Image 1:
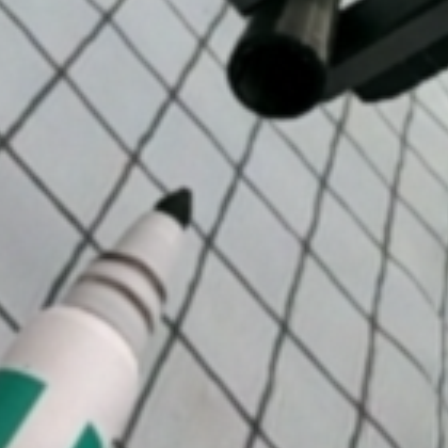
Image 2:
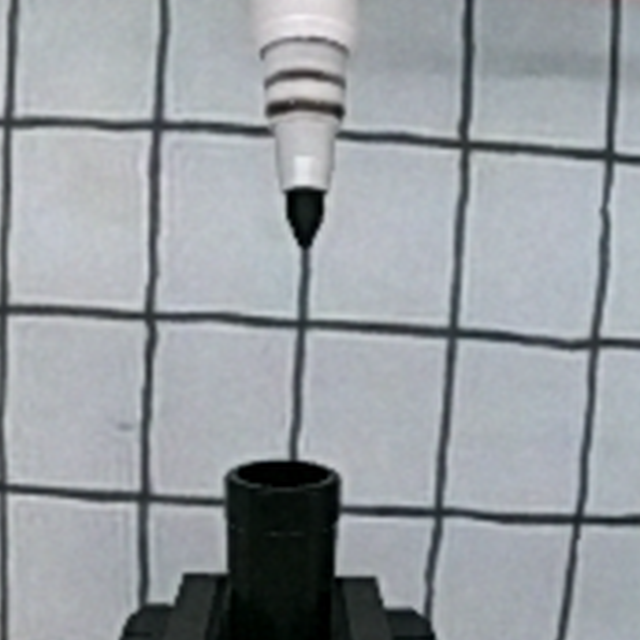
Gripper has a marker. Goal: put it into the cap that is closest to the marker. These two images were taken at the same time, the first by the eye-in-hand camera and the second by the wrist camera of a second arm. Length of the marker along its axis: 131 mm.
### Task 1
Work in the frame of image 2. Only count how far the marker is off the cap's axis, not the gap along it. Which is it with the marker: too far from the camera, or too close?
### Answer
Too far from the camera, 7.9 mm.
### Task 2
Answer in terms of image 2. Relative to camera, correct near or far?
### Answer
Near
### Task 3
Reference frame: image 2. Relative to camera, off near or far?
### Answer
Far
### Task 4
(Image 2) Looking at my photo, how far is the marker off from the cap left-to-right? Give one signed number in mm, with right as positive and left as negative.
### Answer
+2.7 mm
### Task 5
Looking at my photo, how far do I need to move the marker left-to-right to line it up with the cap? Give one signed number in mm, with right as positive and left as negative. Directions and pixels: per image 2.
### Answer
-2.7 mm
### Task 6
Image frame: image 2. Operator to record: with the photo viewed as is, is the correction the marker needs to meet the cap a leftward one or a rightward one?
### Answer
Leftward
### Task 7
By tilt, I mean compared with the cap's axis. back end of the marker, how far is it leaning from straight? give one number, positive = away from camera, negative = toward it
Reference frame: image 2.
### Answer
+16.4°
